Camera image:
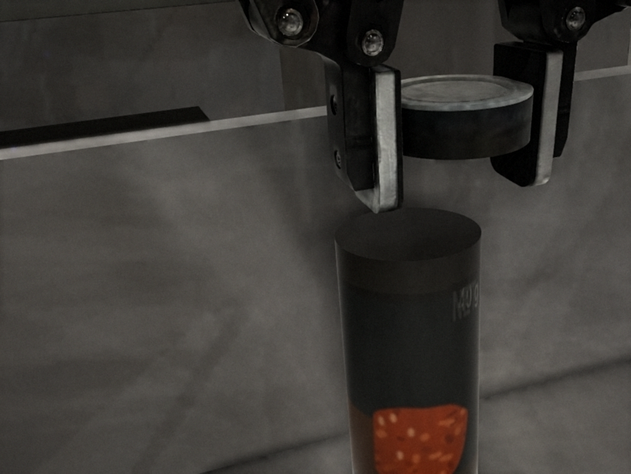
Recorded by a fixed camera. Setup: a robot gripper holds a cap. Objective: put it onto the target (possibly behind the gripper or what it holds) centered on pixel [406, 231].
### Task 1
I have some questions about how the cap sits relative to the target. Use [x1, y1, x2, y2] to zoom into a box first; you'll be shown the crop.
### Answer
[220, 0, 600, 380]
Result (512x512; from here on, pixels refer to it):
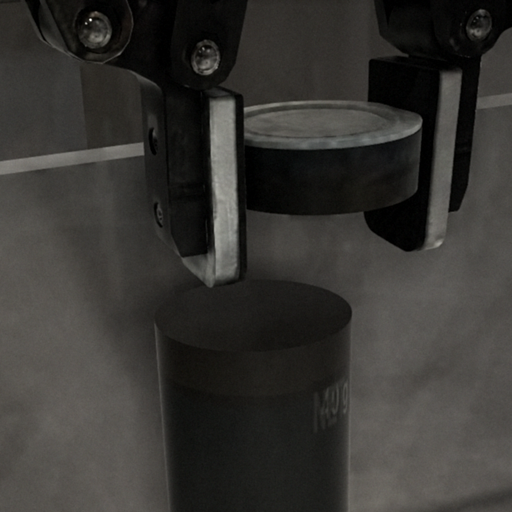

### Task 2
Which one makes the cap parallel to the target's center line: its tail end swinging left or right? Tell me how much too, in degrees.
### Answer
left, 1°

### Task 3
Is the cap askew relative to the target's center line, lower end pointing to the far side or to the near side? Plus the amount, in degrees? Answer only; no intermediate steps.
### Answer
far side, 2°

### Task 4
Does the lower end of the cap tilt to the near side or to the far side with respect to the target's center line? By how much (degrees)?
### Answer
far side, 2°

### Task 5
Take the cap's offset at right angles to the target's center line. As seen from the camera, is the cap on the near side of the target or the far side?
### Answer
far

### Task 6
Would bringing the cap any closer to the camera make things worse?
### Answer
No

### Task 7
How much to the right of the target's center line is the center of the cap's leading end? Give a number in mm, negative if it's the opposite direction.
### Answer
12.3
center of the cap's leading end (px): [311, 184]
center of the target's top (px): [251, 311]
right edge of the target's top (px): [353, 310]
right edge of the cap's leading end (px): [416, 182]
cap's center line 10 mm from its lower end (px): [312, 134]
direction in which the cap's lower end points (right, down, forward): [0.06, 0.91, 0.41]
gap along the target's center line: 24.2 mm
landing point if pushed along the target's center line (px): [311, 298]
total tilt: 3°
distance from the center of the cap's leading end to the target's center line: 14.2 mm
